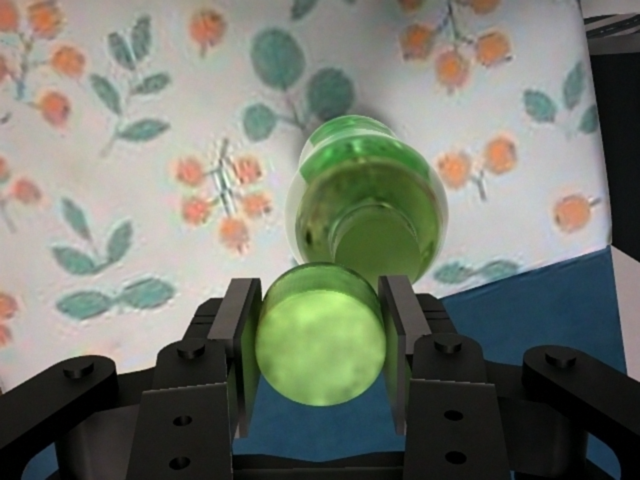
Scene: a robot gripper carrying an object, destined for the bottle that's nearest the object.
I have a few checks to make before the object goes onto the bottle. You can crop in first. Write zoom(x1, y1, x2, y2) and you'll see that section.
zoom(120, 30, 480, 390)
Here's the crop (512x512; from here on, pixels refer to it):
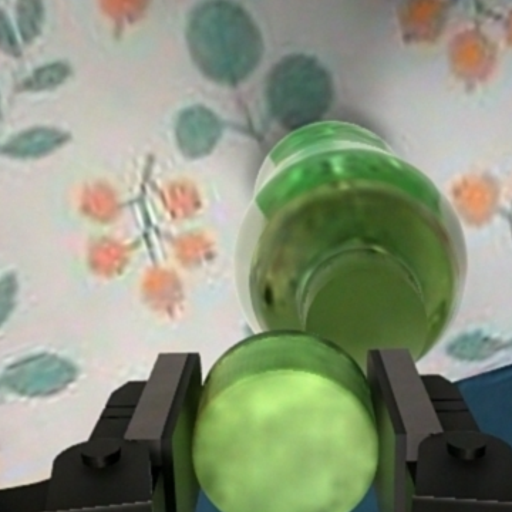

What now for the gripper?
Swing the object's tail end 3 deg toward the camera, pivoting on its leading end. Shift the object 17 mm right and 4 mm toward the camera. Then push it straight on.

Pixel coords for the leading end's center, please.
[285, 410]

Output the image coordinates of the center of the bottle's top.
[366, 328]

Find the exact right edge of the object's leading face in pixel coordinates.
[372, 401]

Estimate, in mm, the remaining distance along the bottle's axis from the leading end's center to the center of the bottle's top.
31 mm

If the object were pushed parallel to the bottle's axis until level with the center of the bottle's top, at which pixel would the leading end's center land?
[287, 354]

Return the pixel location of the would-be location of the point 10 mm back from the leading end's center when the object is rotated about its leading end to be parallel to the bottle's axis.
[285, 433]

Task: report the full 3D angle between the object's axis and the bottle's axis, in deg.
3
